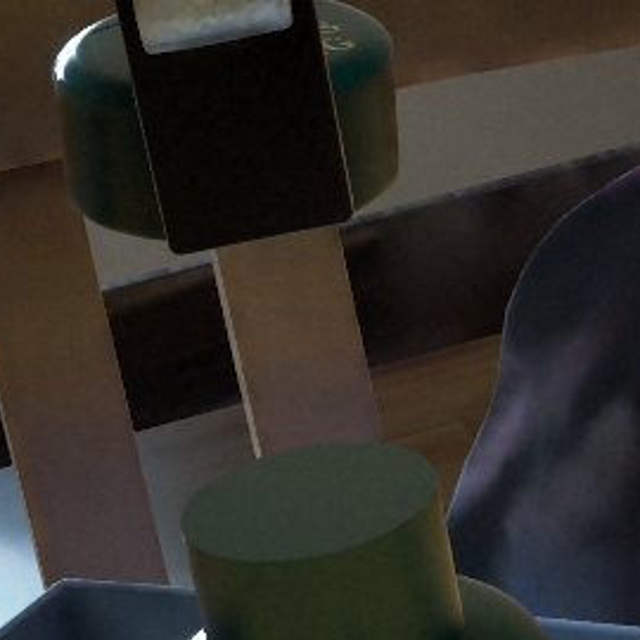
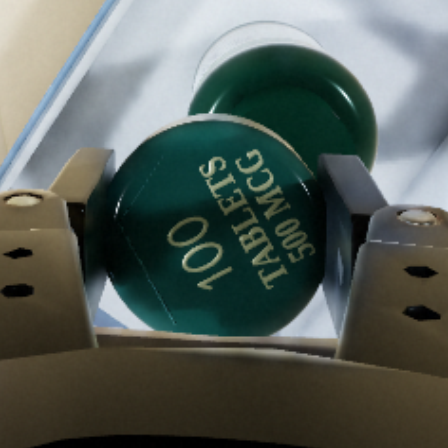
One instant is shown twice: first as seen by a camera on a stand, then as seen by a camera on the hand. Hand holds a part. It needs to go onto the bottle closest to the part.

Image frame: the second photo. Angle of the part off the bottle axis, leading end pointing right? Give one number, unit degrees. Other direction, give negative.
0.4
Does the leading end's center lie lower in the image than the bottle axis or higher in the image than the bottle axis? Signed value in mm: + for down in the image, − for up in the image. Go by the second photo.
1.5
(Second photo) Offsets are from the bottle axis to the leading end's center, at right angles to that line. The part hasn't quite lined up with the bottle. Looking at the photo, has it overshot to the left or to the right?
It has overshot to the left.
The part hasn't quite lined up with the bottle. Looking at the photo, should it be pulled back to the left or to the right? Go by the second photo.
It should be pulled back to the right.
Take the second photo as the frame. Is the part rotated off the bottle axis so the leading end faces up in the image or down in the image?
Down
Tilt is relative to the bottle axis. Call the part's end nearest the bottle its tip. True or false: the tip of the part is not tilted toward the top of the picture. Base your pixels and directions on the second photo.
True
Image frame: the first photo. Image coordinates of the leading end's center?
(234, 183)
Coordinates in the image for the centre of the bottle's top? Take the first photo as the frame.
(308, 499)
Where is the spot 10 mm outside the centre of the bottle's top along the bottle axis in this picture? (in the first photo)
(293, 424)
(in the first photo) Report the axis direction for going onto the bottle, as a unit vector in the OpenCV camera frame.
[0.15, 0.89, 0.43]
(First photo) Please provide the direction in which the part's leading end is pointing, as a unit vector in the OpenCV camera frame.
[0.05, 0.91, 0.42]
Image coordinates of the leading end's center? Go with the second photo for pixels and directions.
(214, 215)
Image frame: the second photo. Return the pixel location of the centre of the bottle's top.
(289, 163)
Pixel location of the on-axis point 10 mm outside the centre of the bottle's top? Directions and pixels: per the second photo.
(292, 175)
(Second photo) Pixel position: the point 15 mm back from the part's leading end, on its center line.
(213, 233)
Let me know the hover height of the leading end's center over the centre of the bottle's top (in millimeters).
34.7 mm
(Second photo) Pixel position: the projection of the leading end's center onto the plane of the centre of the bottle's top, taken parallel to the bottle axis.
(215, 168)
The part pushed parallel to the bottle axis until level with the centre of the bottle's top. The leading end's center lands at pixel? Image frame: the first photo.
(288, 443)
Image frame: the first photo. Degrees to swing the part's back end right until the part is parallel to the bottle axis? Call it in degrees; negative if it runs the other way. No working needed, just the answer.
-6.2
